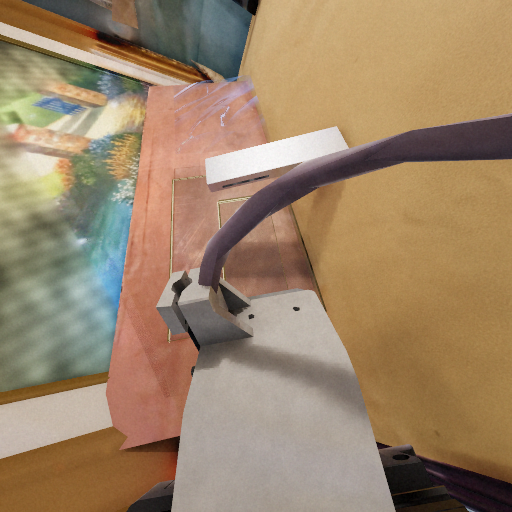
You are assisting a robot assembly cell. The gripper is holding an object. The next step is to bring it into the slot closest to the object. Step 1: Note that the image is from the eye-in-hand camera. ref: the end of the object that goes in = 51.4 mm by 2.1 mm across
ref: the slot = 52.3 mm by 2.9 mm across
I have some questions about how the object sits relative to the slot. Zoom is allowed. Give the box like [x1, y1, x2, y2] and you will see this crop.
[110, 150, 300, 340]
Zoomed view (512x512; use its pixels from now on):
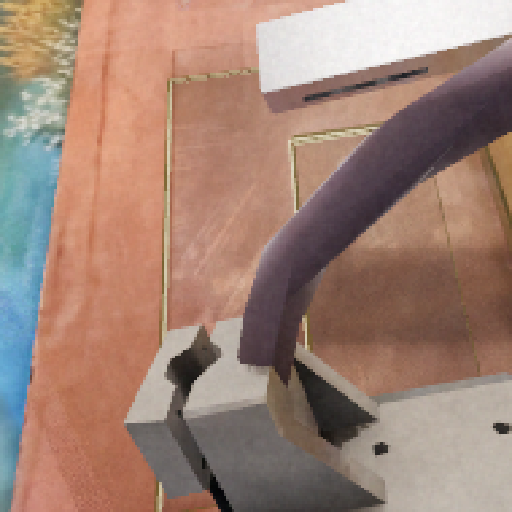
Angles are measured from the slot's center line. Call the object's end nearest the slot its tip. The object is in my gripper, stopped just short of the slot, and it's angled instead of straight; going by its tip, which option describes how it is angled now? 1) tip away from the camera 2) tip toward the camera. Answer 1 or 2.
2
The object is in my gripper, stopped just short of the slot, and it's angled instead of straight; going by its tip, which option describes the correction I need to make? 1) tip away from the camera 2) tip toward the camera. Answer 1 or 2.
1
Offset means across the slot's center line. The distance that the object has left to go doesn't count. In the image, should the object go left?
No
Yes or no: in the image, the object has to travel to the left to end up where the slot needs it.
No
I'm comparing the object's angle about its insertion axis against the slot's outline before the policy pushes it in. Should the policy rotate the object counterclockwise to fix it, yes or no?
Yes.
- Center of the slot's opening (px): x=365, y=84
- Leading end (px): x=355, y=126
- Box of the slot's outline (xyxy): [301, 67, 428, 102]
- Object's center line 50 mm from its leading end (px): x=373, y=241
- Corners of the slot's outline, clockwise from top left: x=301, y=96, x=427, y=67, x=428, y=72, x=304, y=102
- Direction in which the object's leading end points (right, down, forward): [-0.15, -0.92, 0.37]
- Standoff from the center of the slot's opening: 22.4 mm
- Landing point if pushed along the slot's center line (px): x=348, y=83
